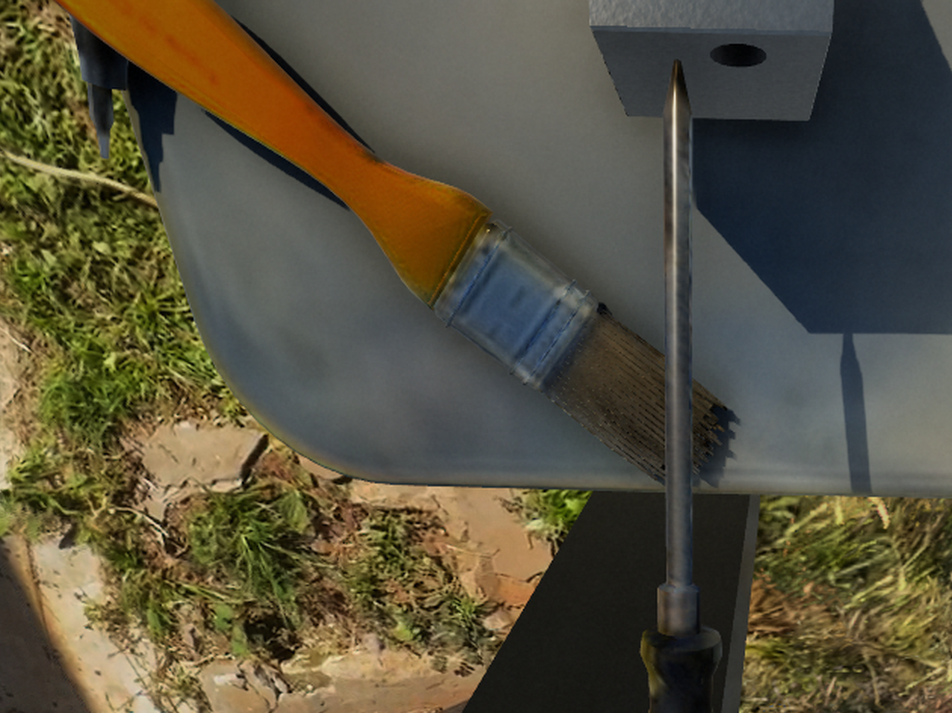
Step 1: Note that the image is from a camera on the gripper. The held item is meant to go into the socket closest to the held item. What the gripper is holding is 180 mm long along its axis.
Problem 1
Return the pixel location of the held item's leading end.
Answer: [677, 61]
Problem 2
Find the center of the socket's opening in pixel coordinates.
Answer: [738, 55]
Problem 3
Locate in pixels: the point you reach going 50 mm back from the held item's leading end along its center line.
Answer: [676, 387]
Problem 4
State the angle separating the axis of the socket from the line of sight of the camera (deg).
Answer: 70°
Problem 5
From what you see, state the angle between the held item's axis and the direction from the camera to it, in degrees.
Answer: 69°
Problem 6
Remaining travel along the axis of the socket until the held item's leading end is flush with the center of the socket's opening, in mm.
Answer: 2.1 mm
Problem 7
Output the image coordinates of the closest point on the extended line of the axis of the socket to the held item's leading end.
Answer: [738, 70]
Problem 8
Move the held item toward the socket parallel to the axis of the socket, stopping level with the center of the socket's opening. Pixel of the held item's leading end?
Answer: [677, 46]
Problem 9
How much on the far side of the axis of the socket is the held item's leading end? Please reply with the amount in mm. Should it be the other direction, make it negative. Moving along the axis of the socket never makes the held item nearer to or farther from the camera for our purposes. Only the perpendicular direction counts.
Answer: -2.8
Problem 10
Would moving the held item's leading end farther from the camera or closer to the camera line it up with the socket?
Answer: Farther
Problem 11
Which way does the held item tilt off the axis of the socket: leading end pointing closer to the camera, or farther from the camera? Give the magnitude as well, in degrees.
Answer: Farther, 1°
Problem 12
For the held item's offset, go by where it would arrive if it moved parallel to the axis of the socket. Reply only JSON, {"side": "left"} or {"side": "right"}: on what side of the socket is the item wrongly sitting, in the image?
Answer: {"side": "left"}
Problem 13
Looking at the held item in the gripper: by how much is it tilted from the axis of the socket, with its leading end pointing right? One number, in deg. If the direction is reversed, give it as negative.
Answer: 0
